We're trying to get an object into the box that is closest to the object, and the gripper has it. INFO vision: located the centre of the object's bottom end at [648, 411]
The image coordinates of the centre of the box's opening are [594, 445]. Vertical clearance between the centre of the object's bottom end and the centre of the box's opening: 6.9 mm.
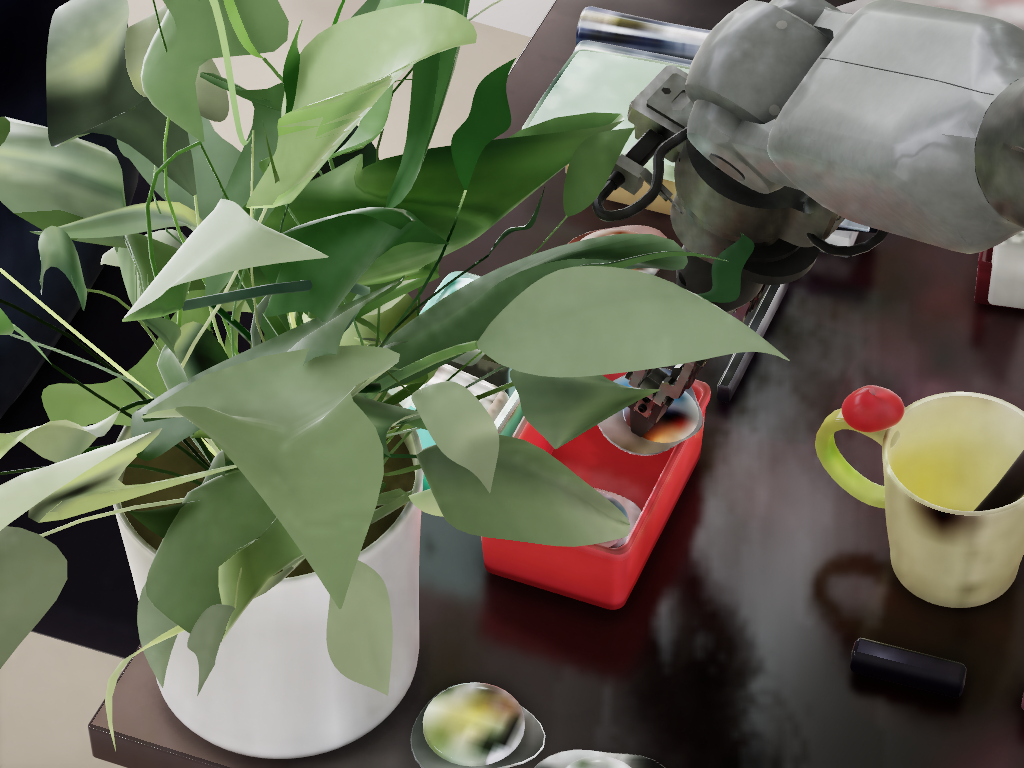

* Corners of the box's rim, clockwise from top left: [568, 346], [707, 386], [621, 550], [477, 507]
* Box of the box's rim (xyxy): [477, 346, 707, 550]
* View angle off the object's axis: 40 degrees
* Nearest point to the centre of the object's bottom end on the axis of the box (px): [594, 437]
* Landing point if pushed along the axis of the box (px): [648, 419]
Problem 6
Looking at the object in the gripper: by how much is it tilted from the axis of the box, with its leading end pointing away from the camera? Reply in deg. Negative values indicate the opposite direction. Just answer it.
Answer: 5
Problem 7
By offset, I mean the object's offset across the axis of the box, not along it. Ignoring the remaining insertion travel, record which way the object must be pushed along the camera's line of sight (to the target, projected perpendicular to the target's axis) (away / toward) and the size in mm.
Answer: Toward, 22 mm
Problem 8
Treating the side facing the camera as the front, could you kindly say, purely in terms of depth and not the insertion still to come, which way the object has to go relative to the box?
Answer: Toward the front
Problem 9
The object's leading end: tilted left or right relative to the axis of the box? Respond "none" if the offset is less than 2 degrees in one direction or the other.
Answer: Left
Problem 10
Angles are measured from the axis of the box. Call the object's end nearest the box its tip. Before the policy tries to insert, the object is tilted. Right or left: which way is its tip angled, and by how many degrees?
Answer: Left, 6 degrees
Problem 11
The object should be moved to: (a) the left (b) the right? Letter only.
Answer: a
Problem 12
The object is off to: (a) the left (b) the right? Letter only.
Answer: b
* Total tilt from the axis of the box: 8 degrees
